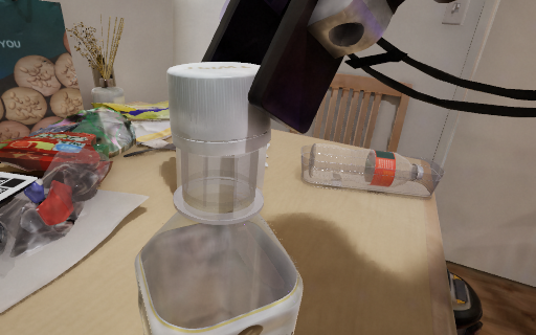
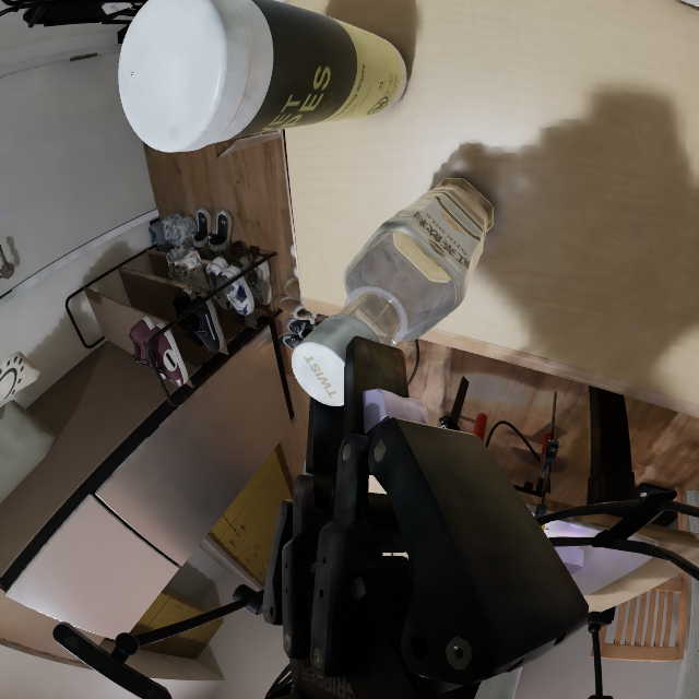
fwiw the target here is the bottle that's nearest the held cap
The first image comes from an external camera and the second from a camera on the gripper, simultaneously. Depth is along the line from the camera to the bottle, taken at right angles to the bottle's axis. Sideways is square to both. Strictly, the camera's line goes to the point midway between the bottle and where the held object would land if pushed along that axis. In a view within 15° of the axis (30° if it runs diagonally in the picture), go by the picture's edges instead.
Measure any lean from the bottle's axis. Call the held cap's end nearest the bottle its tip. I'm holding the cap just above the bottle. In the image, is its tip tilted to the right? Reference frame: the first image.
Yes
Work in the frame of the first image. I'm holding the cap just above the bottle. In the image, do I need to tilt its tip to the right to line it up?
No
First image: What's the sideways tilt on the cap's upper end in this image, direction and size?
Left, 5°
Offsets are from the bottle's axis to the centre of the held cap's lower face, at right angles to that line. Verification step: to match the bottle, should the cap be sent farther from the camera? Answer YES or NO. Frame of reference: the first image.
YES
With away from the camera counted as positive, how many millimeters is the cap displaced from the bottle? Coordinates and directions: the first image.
-1.6 mm
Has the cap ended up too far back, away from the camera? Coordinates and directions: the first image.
No
